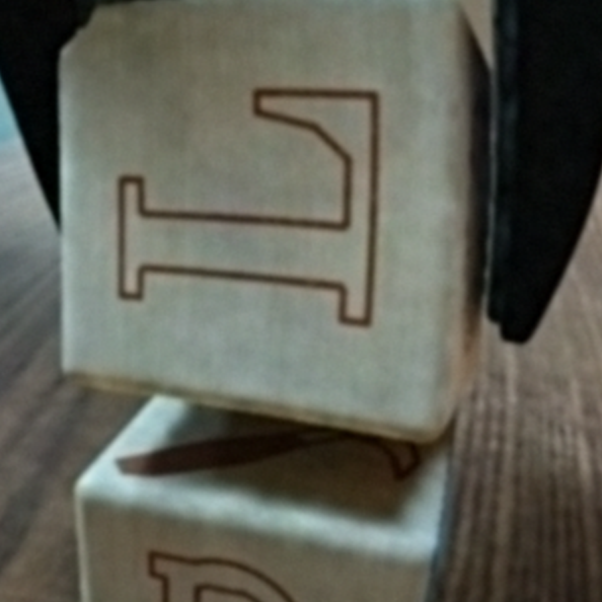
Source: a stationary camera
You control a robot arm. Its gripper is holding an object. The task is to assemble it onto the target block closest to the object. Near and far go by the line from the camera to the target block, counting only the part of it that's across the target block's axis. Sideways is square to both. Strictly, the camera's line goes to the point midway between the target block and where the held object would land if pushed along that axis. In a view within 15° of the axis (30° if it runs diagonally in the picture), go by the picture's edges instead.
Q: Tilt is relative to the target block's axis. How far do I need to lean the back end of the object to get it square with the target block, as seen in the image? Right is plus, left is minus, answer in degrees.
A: -2°
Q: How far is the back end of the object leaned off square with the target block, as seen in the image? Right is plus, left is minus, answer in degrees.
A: 2°
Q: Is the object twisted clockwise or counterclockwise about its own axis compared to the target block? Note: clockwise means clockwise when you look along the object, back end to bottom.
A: Clockwise
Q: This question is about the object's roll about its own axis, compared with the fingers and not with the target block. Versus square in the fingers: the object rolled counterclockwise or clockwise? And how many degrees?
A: 6° clockwise
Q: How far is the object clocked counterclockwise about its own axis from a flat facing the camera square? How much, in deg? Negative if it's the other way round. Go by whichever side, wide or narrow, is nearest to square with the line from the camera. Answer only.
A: -16
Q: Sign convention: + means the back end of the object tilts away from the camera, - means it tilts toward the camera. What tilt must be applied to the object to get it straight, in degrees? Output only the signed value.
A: -11
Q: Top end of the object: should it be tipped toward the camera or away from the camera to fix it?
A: toward
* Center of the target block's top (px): [289, 429]
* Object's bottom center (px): [292, 377]
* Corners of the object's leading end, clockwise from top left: [55, 385], [201, 335], [477, 376], [439, 451]
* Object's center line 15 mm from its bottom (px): [301, 201]
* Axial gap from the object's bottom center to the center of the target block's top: 5 mm
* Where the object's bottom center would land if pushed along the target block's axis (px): [290, 431]
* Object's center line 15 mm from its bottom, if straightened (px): [294, 204]
